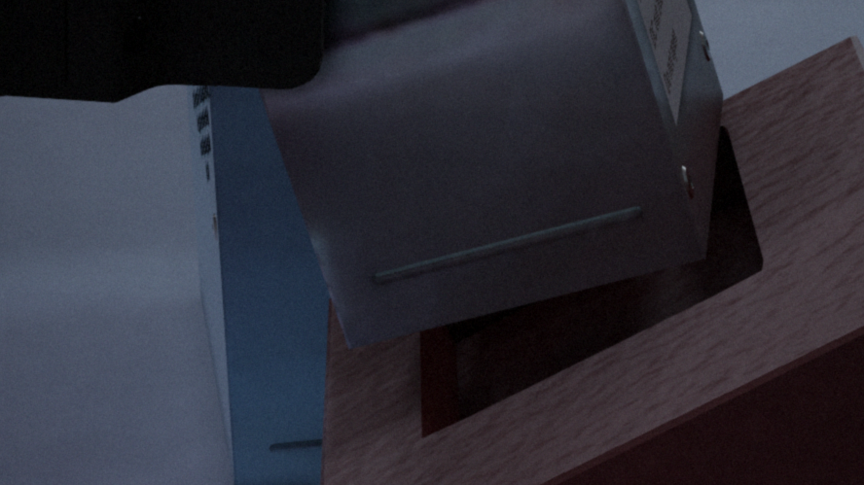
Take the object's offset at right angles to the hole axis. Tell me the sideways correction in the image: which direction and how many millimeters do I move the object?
Right, 1.0 mm

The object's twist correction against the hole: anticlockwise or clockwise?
The twist correction is anticlockwise.

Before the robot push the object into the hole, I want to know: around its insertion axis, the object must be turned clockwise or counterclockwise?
Counterclockwise

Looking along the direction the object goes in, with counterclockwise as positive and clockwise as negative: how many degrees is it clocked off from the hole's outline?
-7.1°

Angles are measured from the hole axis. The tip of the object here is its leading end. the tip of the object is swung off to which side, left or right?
left

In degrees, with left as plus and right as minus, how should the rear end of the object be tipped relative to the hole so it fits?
+9.9°

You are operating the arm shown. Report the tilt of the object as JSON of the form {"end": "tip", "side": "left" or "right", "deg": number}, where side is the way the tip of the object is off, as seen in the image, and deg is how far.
{"end": "tip", "side": "left", "deg": 9.9}

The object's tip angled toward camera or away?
away

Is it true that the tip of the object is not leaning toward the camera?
Yes

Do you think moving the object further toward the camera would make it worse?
No

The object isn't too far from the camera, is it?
Yes, it is.

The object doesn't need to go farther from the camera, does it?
No, it doesn't.
